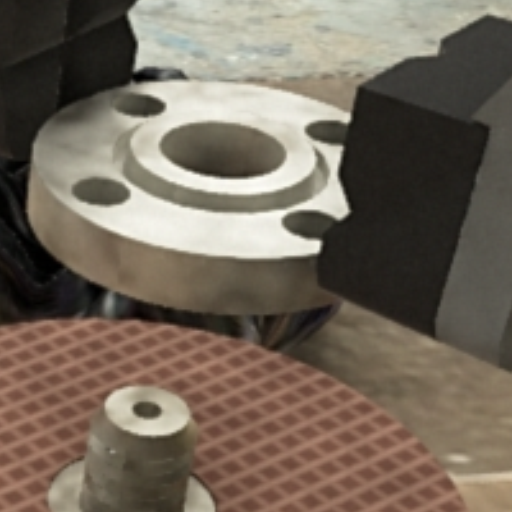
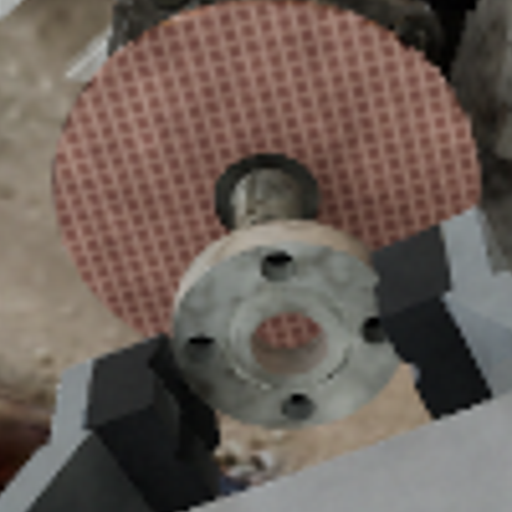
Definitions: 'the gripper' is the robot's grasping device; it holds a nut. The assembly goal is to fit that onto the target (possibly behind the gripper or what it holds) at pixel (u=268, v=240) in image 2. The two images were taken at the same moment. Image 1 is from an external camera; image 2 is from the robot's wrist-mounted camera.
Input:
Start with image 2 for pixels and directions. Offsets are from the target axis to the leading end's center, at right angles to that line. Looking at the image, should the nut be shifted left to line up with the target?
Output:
Yes

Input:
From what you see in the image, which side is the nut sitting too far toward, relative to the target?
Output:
The right

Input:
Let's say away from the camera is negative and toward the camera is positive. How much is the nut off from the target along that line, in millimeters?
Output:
+2 mm

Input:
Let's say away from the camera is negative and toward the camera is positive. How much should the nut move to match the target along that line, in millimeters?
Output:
-2 mm

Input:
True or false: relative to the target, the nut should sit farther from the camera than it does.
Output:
True
